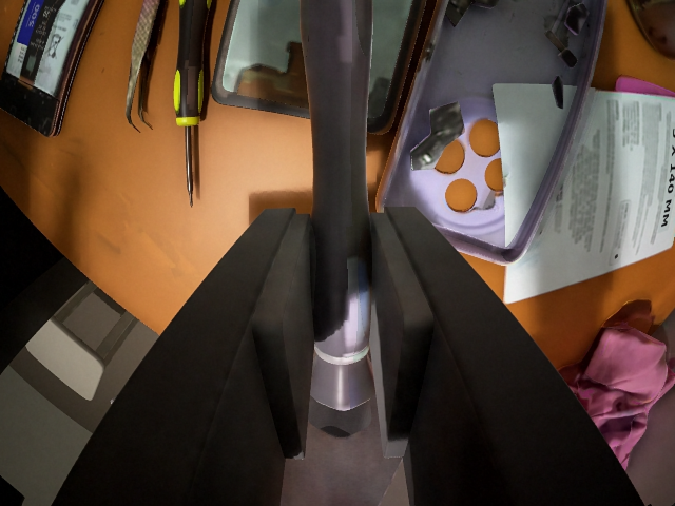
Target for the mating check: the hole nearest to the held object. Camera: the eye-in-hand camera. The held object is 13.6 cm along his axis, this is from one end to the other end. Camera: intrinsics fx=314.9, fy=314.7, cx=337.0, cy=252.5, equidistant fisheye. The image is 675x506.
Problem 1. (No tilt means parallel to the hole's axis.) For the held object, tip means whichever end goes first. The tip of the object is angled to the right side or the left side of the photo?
It is angled to the right side.
